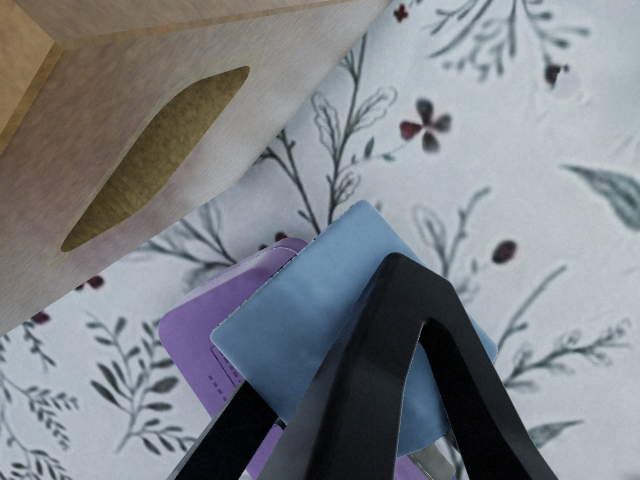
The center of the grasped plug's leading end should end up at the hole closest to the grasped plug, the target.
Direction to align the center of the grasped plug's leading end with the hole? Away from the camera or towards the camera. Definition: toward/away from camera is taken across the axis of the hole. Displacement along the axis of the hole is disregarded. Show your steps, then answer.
Leading end at (282, 266), hole at (157, 159)
Gap along the axis ≈ 27.4 mm
Pushed straight in, it lands at (181, 167)
Its miss has a component of 22.3 px away from the camera
Scale that way ≈ 1.16 px/mm
Offset = 22.3 / 1.16 = 19.2 mm
=> towards
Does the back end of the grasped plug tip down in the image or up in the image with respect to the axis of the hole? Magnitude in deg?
4° down
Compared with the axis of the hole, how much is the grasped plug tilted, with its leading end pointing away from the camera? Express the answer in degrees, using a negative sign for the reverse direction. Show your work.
If it were straight, the grasped plug would be seen about 91° from end-on
It's seen about 90° from end-on
Its back end leans 91 - 90 = 1° towards the camera, so its leading end points away from the camera
=> 1
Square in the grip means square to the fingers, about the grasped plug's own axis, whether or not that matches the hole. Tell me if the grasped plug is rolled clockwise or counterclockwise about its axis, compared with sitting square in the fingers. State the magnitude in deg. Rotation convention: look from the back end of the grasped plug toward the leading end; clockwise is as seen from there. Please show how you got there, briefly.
Across its leading end, its midline runs from (235, 307) to (322, 230)
Square in the fingers, that would run from (240, 303) to (317, 234)
So it's rolled about 7° counterclockwise
=> 7° counterclockwise
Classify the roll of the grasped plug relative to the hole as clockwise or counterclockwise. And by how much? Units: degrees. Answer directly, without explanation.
19° counterclockwise
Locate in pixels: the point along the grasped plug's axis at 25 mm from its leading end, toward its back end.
(367, 361)
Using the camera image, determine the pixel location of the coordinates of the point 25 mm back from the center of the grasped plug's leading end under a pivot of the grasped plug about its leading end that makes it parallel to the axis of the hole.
(373, 355)
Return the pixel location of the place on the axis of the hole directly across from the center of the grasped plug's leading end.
(275, 274)
